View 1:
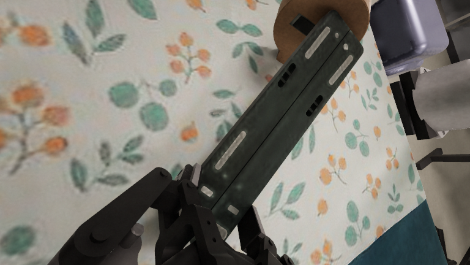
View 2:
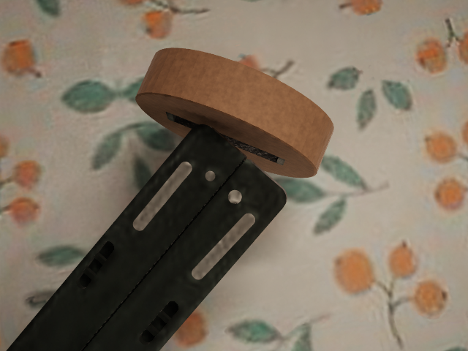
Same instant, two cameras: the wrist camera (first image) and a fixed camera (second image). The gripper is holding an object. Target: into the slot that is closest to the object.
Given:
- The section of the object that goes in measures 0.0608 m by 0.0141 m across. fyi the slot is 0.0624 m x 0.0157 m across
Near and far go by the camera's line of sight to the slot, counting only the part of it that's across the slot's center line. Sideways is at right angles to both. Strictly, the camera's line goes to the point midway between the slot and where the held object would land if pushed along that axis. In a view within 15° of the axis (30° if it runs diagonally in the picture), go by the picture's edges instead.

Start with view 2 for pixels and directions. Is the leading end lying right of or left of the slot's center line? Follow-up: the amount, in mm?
15 mm right

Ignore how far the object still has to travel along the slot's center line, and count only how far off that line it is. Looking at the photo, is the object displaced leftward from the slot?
No

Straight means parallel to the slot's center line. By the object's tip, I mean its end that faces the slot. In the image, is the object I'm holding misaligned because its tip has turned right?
Yes

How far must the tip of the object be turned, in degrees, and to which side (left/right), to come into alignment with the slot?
17.5 degrees, left

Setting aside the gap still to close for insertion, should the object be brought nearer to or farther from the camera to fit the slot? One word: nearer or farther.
farther

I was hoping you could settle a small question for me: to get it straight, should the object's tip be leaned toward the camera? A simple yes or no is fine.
No

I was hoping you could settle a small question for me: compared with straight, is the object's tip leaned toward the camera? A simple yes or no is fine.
Yes

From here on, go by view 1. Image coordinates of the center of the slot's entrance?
(315, 34)

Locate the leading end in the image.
(344, 32)

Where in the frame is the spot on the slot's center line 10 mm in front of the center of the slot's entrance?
(314, 40)

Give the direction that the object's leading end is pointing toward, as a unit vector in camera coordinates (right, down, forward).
[0.62, -0.77, 0.14]

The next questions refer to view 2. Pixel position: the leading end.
(247, 157)

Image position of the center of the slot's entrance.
(225, 138)

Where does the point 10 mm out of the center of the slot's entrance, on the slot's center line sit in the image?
(218, 155)

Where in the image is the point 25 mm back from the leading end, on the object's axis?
(215, 194)

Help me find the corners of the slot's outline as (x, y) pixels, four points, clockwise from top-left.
(172, 114), (278, 157), (276, 162), (174, 121)

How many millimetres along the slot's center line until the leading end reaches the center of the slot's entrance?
11 mm

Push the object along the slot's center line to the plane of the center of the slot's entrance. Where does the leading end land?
(255, 139)

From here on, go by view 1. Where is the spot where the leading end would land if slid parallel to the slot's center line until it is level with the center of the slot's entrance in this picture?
(345, 25)

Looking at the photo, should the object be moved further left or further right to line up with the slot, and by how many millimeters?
Further left, 31 mm
